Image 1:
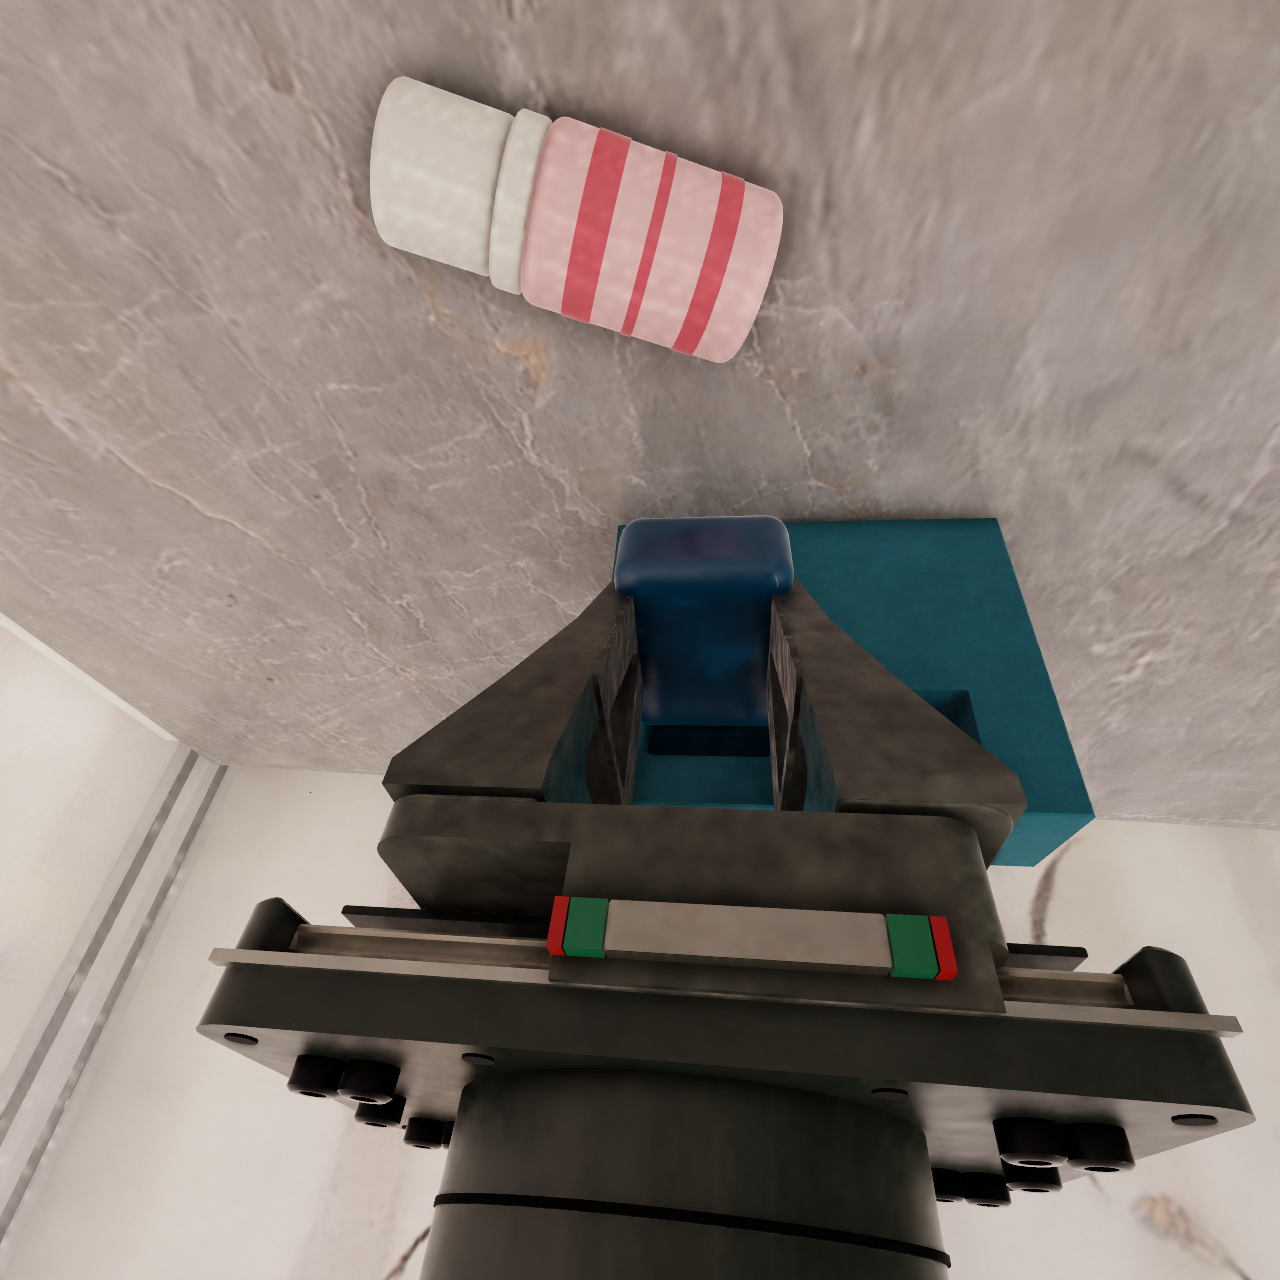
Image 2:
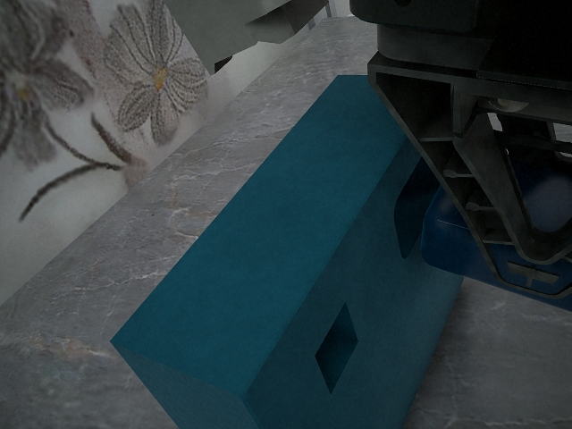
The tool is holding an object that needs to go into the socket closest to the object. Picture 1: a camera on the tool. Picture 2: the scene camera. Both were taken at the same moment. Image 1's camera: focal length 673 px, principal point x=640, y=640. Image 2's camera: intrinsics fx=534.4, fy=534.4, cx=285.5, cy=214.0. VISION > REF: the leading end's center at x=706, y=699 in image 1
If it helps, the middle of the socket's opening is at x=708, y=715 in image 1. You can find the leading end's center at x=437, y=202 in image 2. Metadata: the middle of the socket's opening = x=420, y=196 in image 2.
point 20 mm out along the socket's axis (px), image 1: x=707, y=673
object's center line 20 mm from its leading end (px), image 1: x=704, y=643
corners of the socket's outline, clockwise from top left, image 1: x=640, y=676, x=779, y=677, x=783, y=757, x=634, y=754
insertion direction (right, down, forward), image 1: [0.09, 0.58, 0.81]
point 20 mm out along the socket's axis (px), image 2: x=488, y=205
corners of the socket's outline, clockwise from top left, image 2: x=436, y=130, x=443, y=187, x=403, y=266, x=391, y=208
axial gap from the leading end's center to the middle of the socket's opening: 0.50 cm
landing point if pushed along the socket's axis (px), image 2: x=421, y=199
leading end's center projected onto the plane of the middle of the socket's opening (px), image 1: x=706, y=709

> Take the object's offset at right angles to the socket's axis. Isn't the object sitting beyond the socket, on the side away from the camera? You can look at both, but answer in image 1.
Yes

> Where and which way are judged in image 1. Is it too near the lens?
No

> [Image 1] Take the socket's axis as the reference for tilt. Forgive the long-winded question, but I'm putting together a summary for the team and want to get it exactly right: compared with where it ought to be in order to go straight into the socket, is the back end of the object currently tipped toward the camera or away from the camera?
Away

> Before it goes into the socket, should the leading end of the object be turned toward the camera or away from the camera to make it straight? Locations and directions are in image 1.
away

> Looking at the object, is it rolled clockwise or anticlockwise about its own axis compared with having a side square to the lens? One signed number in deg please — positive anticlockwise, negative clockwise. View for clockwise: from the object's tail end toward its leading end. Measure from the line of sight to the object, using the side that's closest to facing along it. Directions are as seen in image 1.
-1

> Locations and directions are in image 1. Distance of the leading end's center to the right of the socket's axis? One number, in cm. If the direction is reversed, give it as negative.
-0.05

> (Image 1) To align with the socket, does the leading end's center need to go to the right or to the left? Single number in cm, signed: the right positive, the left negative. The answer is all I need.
0.05
